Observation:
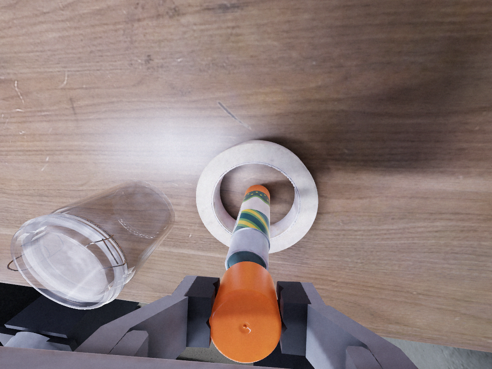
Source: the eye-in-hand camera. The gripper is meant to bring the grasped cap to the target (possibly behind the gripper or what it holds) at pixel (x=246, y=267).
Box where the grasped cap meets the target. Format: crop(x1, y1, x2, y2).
crop(150, 169, 350, 369)
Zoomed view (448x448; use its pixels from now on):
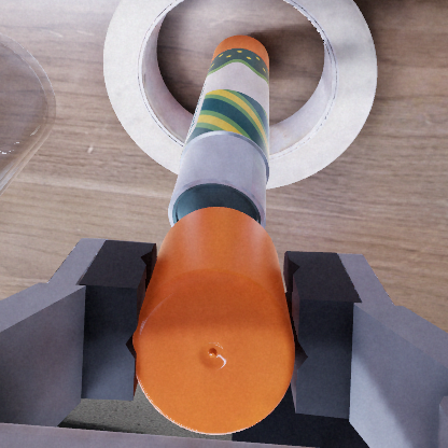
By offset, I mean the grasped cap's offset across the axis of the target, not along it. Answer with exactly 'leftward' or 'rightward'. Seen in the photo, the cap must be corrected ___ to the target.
leftward
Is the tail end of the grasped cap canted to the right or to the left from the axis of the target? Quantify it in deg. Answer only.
right, 2°
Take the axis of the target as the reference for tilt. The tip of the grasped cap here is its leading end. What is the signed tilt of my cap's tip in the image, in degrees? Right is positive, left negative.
-2°
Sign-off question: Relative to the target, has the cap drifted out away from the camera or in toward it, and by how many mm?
Out away from the camera, 0.6 mm
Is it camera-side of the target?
No.
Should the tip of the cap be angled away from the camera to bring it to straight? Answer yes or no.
no
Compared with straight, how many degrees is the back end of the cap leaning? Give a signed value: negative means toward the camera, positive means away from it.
-21°
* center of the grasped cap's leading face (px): (217, 266)
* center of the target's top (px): (216, 219)
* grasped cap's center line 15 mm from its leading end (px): (214, 315)
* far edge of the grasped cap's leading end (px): (210, 326)
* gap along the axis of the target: 12.3 mm
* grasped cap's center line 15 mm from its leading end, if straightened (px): (208, 339)
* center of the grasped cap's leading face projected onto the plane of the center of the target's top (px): (223, 223)
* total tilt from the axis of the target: 21°
